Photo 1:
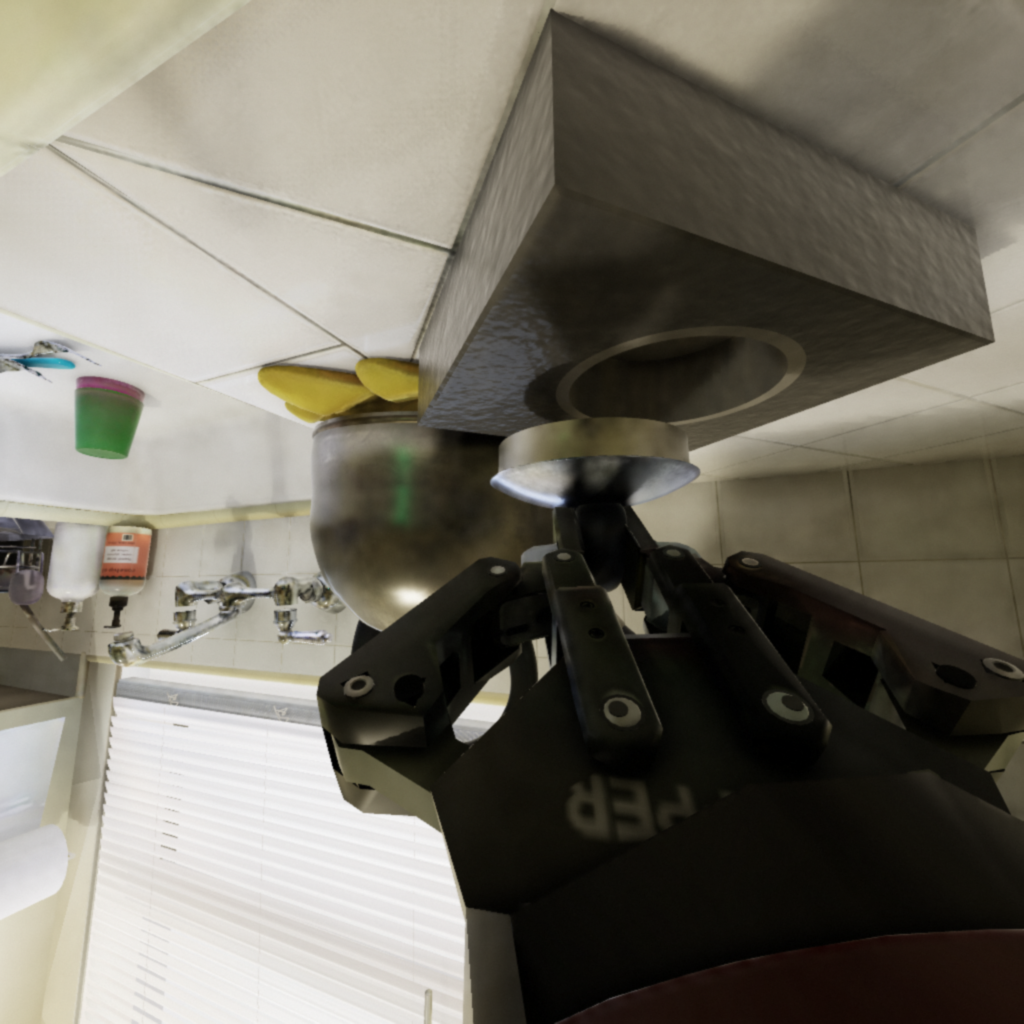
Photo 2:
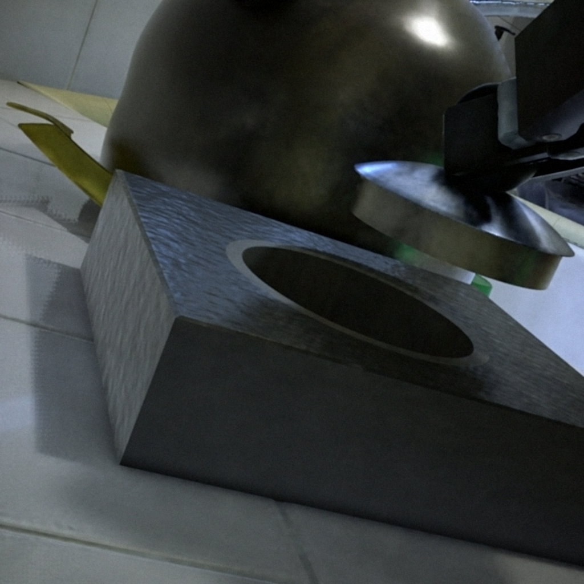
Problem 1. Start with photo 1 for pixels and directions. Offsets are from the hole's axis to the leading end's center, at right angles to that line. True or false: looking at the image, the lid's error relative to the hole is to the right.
False
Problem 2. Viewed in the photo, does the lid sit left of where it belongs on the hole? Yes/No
Yes
